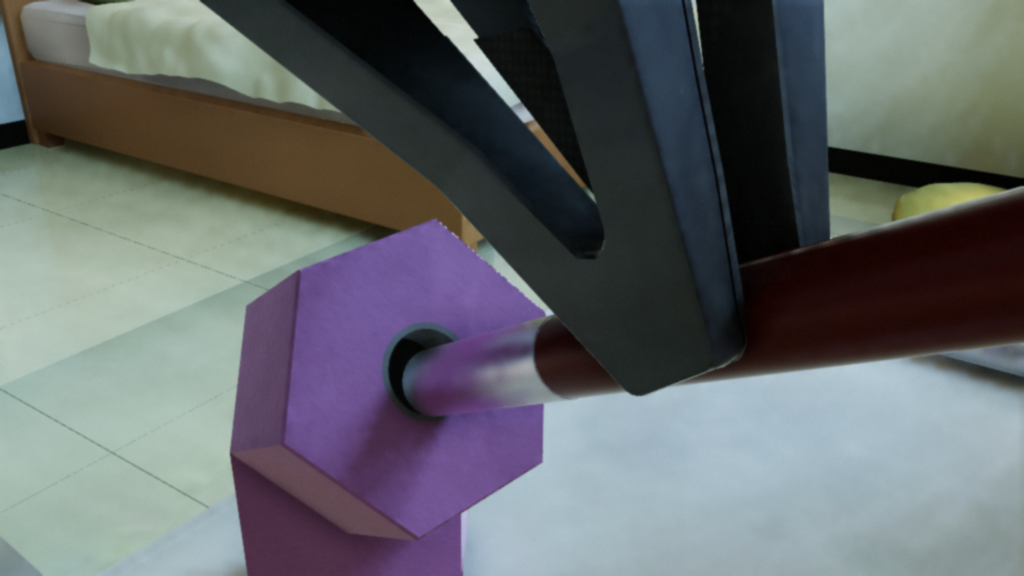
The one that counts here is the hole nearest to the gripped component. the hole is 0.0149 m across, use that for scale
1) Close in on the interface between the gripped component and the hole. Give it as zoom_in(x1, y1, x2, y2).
zoom_in(350, 260, 590, 500)
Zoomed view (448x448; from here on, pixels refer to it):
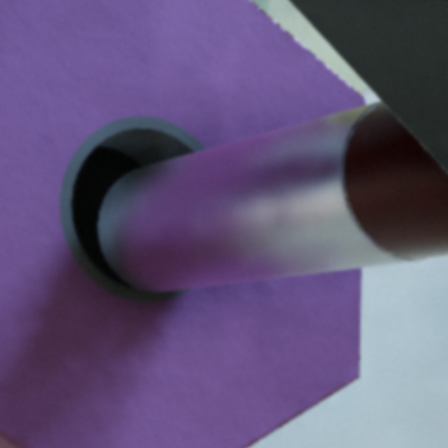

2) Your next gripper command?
Shift the gripped component 2.0 mm up in the image. Then guide it straight in.

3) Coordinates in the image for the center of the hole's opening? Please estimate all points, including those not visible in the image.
(146, 208)

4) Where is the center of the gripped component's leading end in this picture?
(152, 229)

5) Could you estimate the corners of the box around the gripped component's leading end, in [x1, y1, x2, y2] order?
[95, 166, 208, 292]

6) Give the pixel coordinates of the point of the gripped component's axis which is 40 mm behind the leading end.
(400, 180)

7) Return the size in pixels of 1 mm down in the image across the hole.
10.9

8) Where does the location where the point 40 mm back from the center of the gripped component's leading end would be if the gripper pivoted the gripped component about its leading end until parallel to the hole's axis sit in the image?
(401, 169)

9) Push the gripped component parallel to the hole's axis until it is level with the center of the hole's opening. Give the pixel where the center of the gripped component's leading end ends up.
(151, 229)
